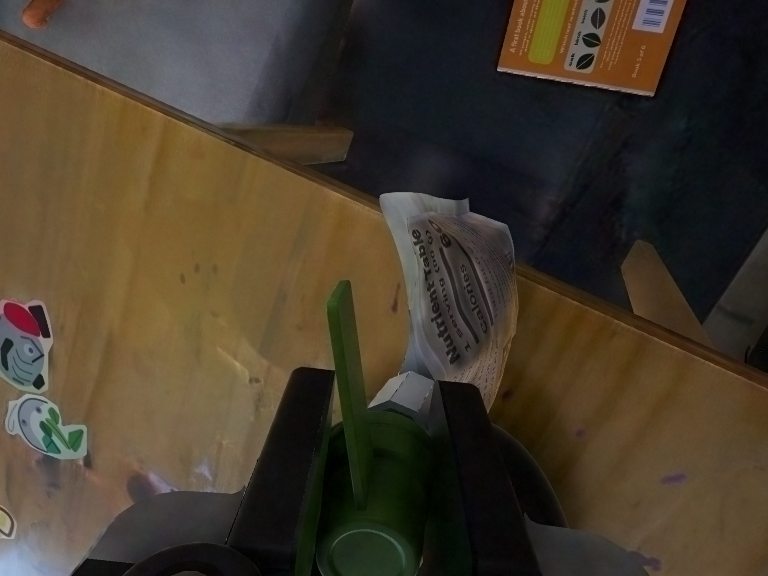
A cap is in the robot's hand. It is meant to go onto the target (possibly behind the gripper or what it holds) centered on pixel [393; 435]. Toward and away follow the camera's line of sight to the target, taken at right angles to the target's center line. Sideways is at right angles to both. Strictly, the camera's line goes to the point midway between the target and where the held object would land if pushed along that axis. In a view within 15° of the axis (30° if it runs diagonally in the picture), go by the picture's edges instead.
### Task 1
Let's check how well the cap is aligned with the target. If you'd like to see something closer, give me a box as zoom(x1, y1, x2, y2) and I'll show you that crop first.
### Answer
zoom(250, 346, 480, 576)
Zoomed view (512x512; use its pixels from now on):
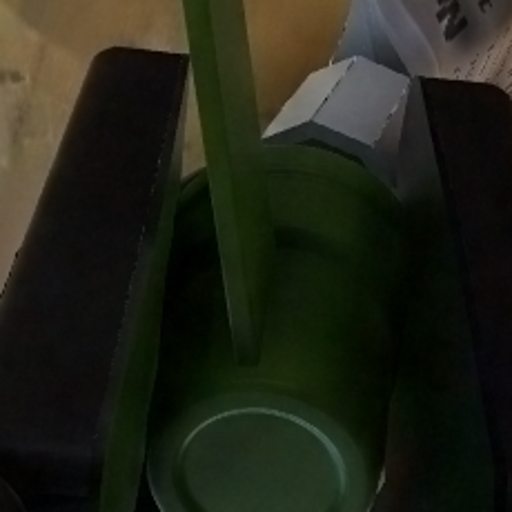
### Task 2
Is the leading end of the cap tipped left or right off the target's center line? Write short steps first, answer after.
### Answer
Leading end at (291,253)
20 mm back along its center line: (255,479)
If it were straight, that would be at (173,452)
The difference has a component of 84.9 px right
At about 18.85 px/mm, that's 84.9 / 18.85 = 4.5 mm
Its back end leans asin(4.5 / 20) = 13° that way, so its leading end points left
Answer: left
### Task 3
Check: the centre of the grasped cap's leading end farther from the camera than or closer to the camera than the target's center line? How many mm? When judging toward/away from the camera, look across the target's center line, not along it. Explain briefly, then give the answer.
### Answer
Leading end at (291,253), target at (320,200)
Gap along the axis ≈ 4.2 mm
Pushed straight on, it lands at (309,223)
Its miss has a component of 25.0 px farther from the camera
Scale that way ≈ 11.41 px/mm
Offset = 25.0 / 11.41 = 2.2 mm
Answer: farther, 2.2 mm
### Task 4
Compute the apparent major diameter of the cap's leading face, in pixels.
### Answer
256 px
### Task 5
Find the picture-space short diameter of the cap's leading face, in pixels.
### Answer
218 px
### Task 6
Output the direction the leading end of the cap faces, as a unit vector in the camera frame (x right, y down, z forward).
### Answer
[0.09, -0.29, 0.95]
